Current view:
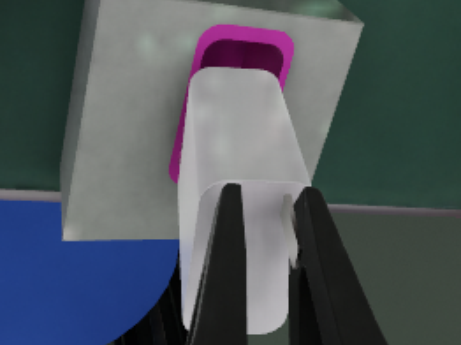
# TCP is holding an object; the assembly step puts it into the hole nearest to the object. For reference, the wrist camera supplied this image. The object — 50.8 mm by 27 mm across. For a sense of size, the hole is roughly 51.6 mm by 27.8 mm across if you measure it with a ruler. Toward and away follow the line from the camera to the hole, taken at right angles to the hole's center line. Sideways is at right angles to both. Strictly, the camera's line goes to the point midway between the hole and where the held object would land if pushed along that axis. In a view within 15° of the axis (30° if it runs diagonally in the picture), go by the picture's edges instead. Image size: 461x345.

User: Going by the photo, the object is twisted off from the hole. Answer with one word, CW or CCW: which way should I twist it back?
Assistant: CW
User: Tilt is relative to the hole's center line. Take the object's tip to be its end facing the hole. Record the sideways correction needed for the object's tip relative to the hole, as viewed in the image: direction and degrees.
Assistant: Left, 9°
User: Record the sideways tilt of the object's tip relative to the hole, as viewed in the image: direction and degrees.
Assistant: Right, 9°
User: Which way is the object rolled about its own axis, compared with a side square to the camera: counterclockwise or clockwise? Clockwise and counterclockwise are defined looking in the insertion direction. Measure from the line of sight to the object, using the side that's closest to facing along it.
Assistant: Clockwise
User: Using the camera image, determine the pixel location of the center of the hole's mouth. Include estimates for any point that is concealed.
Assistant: [230, 111]
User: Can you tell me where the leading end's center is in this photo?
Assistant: [226, 138]
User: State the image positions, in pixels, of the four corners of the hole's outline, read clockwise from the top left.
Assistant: [206, 36], [288, 45], [250, 176], [174, 174]
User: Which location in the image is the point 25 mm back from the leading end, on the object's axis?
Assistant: [235, 192]
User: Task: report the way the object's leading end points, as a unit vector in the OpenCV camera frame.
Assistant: [-0.14, -0.47, 0.87]
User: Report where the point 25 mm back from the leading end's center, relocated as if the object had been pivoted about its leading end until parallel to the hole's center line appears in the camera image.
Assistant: [249, 187]
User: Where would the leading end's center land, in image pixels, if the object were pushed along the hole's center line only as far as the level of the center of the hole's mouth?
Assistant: [216, 115]
